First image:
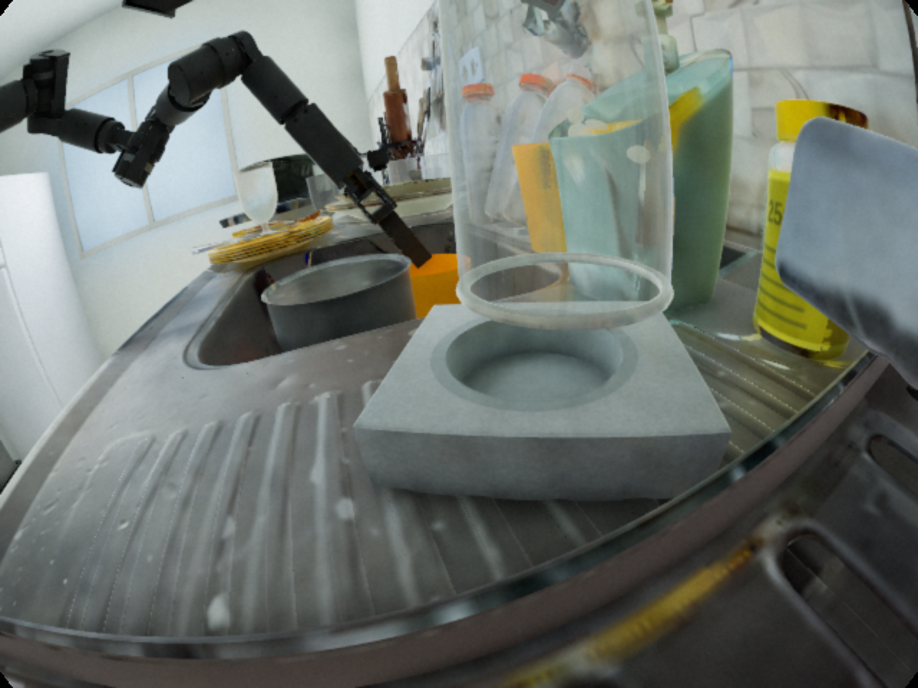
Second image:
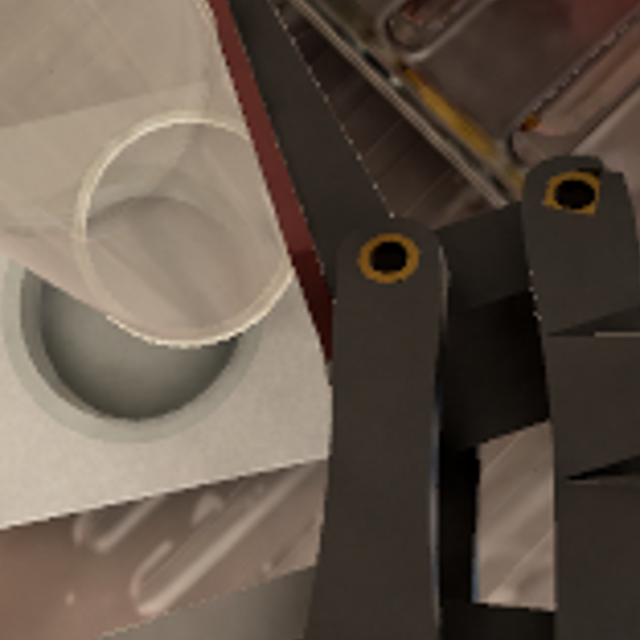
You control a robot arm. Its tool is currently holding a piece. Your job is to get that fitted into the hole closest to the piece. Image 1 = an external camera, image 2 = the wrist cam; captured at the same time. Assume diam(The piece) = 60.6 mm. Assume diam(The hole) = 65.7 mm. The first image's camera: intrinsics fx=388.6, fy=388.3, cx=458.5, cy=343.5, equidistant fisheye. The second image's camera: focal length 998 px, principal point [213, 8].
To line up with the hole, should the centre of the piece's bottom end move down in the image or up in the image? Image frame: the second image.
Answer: down
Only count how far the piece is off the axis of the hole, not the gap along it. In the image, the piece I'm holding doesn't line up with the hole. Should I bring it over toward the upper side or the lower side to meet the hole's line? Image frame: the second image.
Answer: lower
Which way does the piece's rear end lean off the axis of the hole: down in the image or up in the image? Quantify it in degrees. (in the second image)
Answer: 1 degree up
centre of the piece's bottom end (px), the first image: [564, 288]
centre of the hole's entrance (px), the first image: [533, 348]
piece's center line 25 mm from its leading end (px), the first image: [562, 198]
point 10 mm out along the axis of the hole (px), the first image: [533, 323]
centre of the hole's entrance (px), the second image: [131, 296]
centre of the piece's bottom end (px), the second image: [187, 223]
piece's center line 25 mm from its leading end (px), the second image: [169, 203]
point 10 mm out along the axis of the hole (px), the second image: [124, 292]
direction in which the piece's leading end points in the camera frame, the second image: [0.14, 0.38, 0.91]
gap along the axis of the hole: 31 mm
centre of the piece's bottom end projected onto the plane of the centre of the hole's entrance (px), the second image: [203, 242]
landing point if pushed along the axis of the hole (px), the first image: [564, 382]
